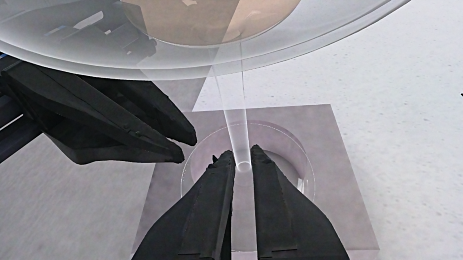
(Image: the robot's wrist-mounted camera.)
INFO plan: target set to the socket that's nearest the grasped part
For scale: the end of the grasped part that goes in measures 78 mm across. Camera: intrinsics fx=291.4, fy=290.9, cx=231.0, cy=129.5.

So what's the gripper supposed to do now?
Swing the grasped part's upper end 16° away from the viewer, pivoting on its bottom. Move the grasped part 2.2 mm to the right and 26.0 mm away from the viewer. Then guide it straight in.
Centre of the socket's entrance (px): (247, 158)
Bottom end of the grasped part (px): (246, 181)
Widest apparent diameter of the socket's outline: 117 px
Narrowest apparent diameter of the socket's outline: 90 px
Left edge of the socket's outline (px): (190, 164)
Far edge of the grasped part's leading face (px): (241, 125)
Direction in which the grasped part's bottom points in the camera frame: [0.09, 0.50, 0.86]
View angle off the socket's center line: 40°
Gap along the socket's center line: 10.2 mm
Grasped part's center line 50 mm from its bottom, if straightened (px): (240, 119)
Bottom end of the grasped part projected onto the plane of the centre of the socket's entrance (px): (247, 191)
